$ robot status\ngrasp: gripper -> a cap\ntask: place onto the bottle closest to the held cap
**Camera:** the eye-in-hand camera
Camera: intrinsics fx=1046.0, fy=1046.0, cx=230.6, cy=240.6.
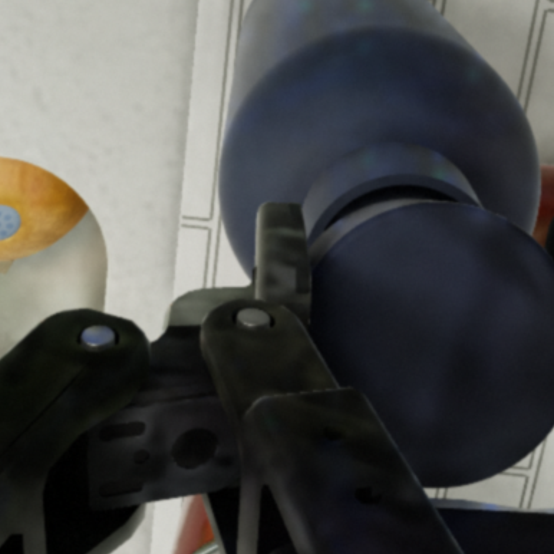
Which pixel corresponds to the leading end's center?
(406, 322)
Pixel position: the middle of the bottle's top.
(401, 268)
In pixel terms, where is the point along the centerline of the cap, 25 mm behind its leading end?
(434, 344)
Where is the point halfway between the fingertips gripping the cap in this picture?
(416, 258)
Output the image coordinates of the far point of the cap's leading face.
(445, 438)
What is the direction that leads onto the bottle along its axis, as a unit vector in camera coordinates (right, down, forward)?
[0.03, -0.36, 0.93]
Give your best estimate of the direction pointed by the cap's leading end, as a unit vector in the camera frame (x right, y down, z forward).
[0.01, -0.06, 1.00]
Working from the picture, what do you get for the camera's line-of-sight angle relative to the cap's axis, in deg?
12°
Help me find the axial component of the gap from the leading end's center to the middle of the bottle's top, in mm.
15.4 mm
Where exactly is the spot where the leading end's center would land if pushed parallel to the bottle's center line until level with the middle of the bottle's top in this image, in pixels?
(396, 286)
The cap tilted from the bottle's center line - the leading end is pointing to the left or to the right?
left
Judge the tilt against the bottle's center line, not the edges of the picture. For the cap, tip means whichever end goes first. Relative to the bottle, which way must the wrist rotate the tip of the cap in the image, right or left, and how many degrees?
Right, 7 degrees
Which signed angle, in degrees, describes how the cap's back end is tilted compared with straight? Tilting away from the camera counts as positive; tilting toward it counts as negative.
-17°
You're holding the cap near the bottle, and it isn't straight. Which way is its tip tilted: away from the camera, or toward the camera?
away
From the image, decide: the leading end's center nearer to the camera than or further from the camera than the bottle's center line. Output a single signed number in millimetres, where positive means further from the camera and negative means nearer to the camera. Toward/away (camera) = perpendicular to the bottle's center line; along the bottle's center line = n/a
+3.2
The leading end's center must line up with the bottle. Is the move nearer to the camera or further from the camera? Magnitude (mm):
nearer, 3.2 mm
